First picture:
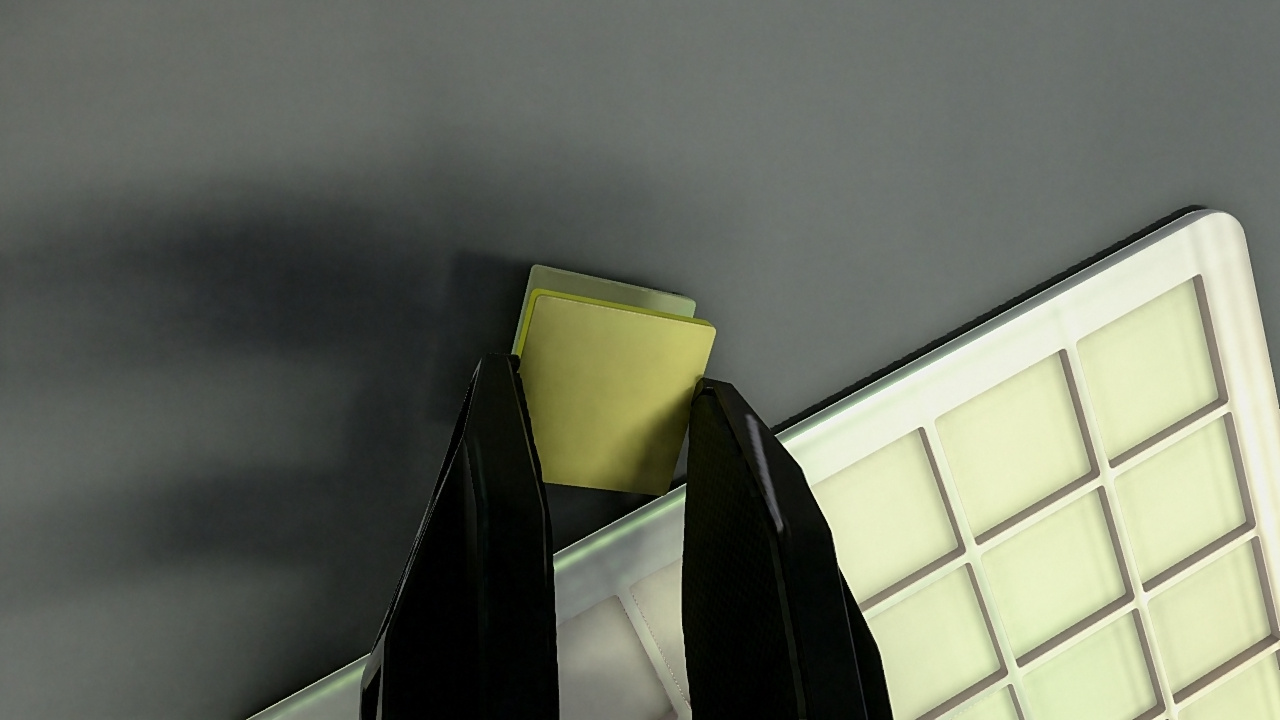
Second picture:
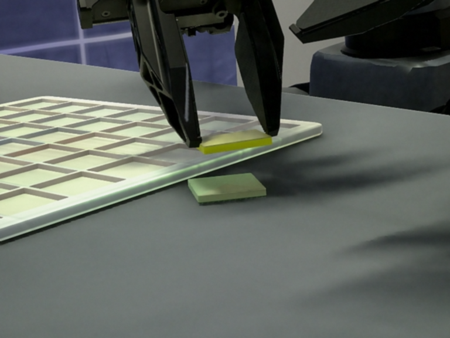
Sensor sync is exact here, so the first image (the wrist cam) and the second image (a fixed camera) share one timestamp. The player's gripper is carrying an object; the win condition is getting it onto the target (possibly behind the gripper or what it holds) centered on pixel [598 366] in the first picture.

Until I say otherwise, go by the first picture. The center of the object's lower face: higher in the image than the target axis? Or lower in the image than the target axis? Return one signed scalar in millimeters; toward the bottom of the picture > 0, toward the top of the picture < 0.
0
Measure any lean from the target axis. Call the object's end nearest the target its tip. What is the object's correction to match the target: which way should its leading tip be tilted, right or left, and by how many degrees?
Right, 2 degrees
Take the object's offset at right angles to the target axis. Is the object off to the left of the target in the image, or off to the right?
It's off to the left.
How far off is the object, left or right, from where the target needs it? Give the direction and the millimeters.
3 mm left
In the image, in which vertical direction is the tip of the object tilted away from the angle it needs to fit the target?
Up
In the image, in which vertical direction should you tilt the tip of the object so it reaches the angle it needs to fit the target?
Down
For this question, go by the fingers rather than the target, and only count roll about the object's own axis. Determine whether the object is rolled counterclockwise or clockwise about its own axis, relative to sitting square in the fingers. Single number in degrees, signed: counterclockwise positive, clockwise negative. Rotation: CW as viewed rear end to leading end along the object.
0
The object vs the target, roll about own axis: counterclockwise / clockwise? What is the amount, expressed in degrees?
0 deg
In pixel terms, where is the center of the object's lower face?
(600, 393)
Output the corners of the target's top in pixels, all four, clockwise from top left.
(535, 265), (698, 300), (656, 458), (495, 433)
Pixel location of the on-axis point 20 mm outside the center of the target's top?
(632, 403)
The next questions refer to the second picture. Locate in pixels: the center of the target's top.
(225, 183)
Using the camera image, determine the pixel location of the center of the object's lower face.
(231, 145)
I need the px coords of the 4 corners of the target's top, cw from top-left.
(187, 179), (251, 172), (266, 188), (197, 195)
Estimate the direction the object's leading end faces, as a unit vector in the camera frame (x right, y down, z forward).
[0.12, 0.98, 0.17]
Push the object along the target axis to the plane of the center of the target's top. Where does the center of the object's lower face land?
(234, 182)
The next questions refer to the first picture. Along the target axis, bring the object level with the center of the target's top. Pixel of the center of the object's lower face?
(576, 365)
